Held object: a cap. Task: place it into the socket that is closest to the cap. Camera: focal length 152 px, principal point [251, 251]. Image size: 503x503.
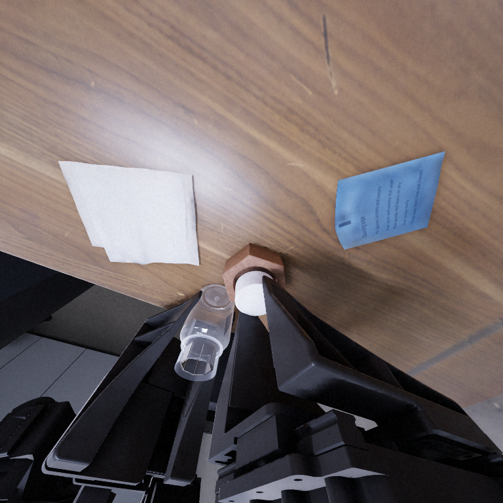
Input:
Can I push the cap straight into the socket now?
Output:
No. Swing the cap's back end 3 degrees to the left, pivoting on its leading end. Then slide it straight in.
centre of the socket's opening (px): [255, 285]
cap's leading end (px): [255, 286]
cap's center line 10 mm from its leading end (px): [256, 294]
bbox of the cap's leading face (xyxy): [235, 270, 274, 301]
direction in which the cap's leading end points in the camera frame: [-0.05, -0.47, 0.88]
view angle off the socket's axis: 39 degrees
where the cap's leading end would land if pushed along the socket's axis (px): [255, 285]
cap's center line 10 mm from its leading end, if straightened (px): [255, 294]
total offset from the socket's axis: 0.1 mm
